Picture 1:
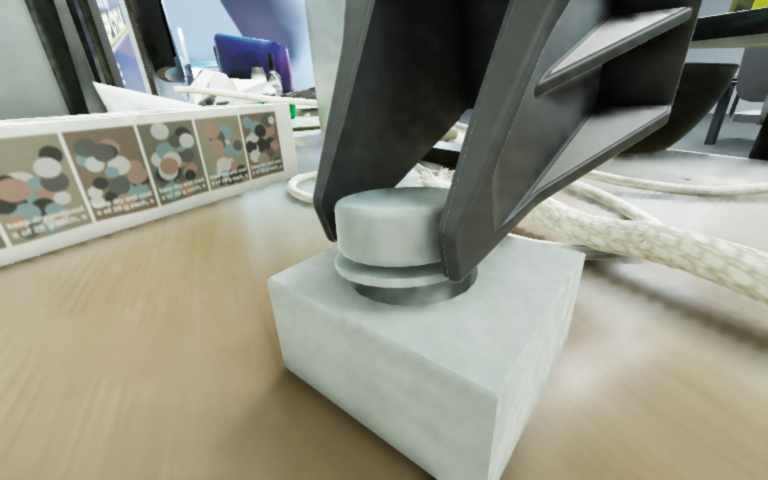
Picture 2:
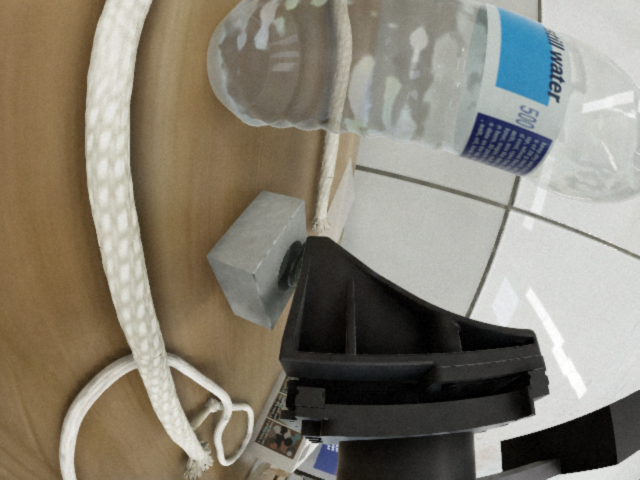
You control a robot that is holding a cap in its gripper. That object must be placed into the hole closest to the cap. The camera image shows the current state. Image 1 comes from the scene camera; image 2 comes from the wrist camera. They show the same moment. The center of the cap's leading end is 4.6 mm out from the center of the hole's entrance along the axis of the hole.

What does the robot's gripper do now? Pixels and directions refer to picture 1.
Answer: Tilt the cap's back end 7.1° nearer to the camera, pivoting on its leading end. Move the cap 1.7 mm to the right and 4.5 mm further from the camera. Then push it straight in.
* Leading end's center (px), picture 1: [404, 259]
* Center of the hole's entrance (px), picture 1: [411, 267]
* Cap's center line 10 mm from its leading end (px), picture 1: [402, 215]
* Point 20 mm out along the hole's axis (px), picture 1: [411, 186]
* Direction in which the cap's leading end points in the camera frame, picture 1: [0.05, 0.96, 0.29]
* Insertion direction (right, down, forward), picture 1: [0.04, 0.91, 0.41]
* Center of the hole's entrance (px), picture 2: [290, 266]
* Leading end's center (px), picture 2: [301, 261]
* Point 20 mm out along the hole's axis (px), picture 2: [323, 276]
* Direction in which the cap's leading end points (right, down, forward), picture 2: [-0.89, -0.38, 0.26]
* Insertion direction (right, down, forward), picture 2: [-0.93, -0.26, 0.27]
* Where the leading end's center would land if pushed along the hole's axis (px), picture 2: [294, 259]
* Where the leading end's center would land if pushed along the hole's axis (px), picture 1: [404, 277]
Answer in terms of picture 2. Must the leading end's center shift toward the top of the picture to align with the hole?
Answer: No
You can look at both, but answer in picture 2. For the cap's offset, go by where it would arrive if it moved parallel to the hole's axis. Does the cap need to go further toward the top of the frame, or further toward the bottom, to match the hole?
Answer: Further toward the bottom
